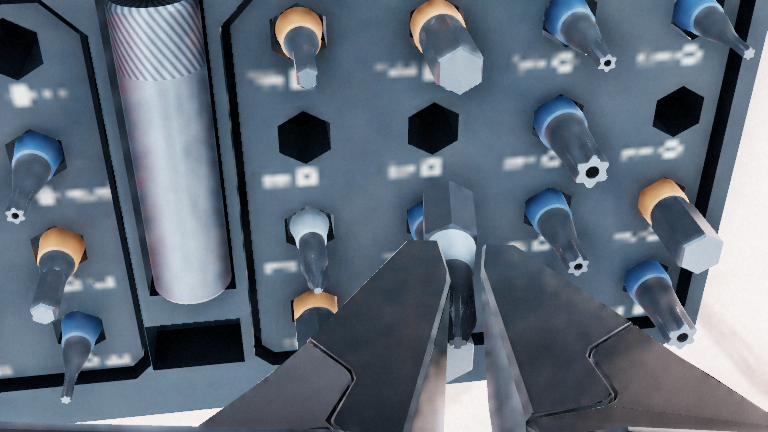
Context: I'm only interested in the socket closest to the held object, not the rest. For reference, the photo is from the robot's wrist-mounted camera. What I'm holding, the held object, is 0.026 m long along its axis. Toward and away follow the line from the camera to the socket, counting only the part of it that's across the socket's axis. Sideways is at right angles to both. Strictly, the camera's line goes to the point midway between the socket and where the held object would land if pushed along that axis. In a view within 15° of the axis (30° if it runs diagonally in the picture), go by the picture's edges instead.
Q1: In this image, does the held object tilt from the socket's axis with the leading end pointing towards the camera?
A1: yes
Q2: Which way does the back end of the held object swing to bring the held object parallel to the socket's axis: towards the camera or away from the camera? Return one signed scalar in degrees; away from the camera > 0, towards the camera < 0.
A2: -2.0
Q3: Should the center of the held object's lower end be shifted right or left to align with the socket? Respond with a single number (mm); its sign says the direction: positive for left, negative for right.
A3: -2
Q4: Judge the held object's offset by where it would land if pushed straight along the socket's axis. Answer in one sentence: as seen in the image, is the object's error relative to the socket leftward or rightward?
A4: Its error is leftward.
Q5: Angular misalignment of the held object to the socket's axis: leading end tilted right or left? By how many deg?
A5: right, 10.0°
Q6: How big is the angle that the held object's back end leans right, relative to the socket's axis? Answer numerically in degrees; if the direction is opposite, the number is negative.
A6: -10.0
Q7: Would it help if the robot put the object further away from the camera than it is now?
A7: No
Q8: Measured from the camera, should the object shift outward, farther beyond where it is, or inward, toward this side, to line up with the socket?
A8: Inward
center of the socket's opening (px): [433, 128]
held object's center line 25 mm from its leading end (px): [457, 338]
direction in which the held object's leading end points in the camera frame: [0.01, -0.62, 0.78]
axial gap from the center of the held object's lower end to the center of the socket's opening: 11 mm
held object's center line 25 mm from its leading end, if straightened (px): [493, 321]
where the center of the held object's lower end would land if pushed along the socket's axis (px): [431, 157]
